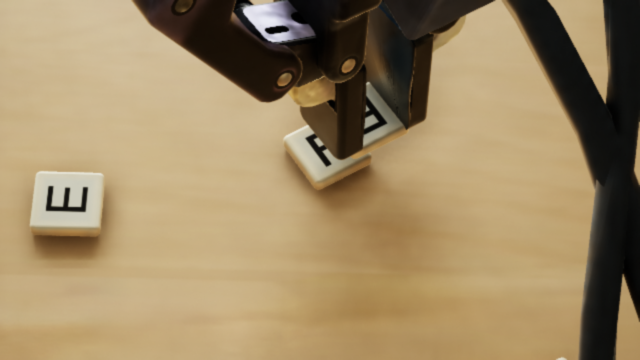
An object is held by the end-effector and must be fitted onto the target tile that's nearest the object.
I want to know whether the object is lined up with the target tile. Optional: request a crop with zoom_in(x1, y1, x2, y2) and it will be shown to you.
zoom_in(240, 0, 490, 250)
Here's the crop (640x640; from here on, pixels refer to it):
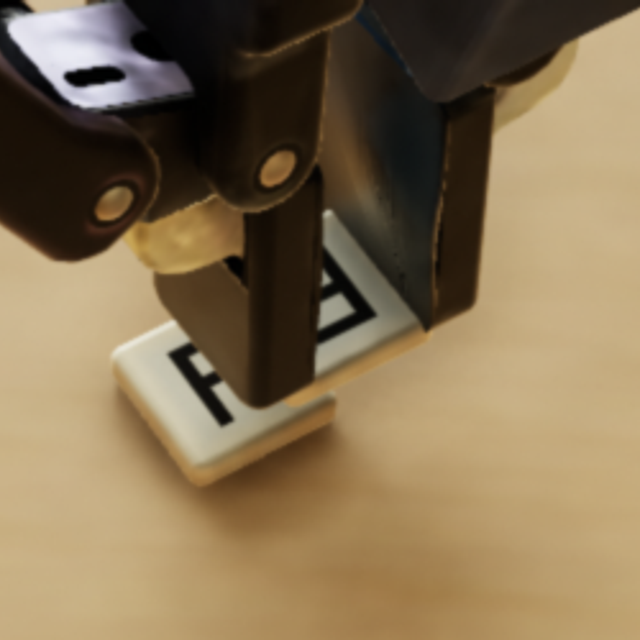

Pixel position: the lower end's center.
(316, 316)

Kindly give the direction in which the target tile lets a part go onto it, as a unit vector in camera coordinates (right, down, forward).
[-0.05, 0.53, 0.84]

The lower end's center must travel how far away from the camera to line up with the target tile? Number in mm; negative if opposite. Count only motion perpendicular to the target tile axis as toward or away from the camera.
-4.2

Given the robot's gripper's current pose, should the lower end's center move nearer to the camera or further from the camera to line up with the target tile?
Nearer

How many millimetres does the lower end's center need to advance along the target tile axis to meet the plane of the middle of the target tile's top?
7.0 mm

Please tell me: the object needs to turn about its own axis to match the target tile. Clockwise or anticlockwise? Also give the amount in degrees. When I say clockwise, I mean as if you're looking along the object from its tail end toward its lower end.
Anticlockwise, 1°

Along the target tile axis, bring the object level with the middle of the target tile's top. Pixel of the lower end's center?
(311, 352)

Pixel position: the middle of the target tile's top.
(224, 374)

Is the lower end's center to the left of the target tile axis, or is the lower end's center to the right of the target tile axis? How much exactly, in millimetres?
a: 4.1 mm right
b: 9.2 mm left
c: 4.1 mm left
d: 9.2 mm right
d

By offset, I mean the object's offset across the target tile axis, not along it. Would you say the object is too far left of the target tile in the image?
No

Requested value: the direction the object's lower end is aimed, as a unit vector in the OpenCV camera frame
[-0.04, 0.54, 0.84]
